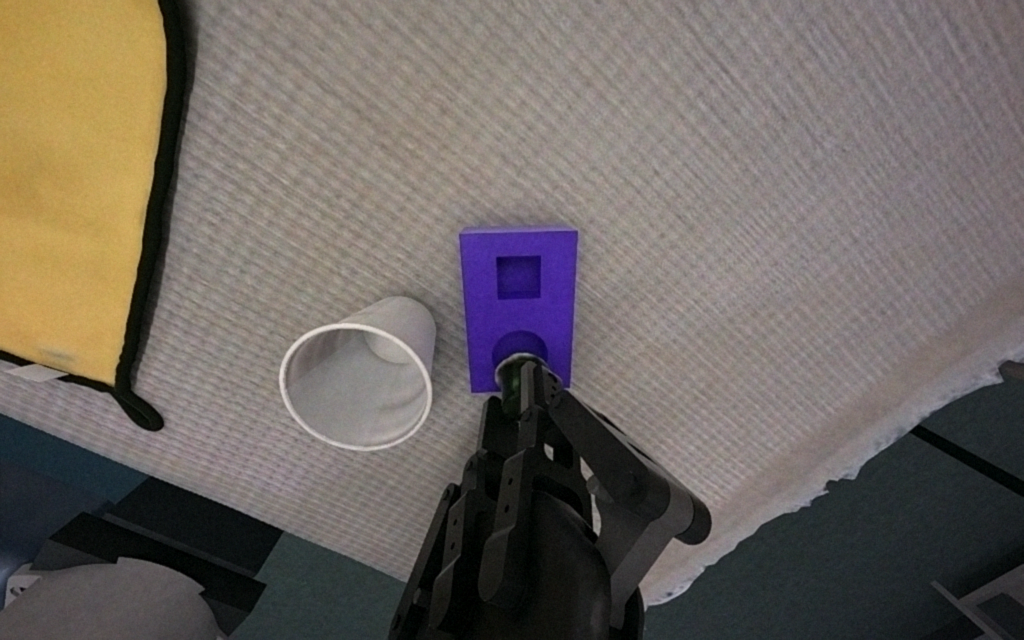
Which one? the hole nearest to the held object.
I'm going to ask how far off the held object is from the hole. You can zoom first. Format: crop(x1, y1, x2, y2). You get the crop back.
crop(440, 300, 580, 440)
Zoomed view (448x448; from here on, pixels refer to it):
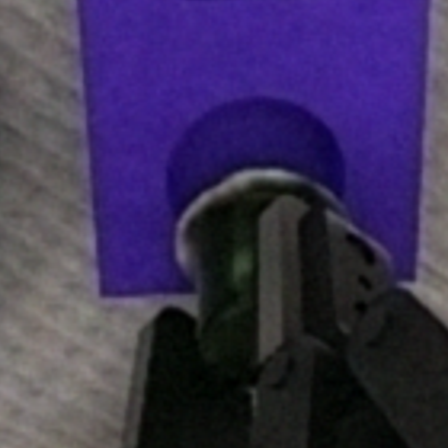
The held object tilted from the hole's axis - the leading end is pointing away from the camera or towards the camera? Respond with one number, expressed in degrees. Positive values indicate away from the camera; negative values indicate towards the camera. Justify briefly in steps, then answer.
If it were straight, the held object would be seen about 31° from end-on
It's seen about 41° from end-on
Its rear end leans 41 - 31 = 10° away from the camera, so its leading end points towards the camera
Answer: -10
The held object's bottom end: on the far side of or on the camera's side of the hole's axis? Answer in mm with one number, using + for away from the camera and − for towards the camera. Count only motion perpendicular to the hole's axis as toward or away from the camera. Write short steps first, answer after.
Leading end at (263, 239), hole at (255, 180)
Gap along the axis ≈ 13.1 mm
Pushed straight in, it lands at (258, 206)
Its miss has a component of 26.1 px away from the camera
Scale that way ≈ 4.34 px/mm
Offset = 26.1 / 4.34 = 6.0 mm
Answer: 6.0
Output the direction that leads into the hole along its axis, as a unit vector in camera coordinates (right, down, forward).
[-0.06, -0.36, 0.93]
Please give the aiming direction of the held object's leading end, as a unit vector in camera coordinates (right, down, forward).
[0.01, -0.52, 0.85]
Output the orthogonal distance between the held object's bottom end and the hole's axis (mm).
6.0 mm
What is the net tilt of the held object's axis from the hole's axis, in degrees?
11°
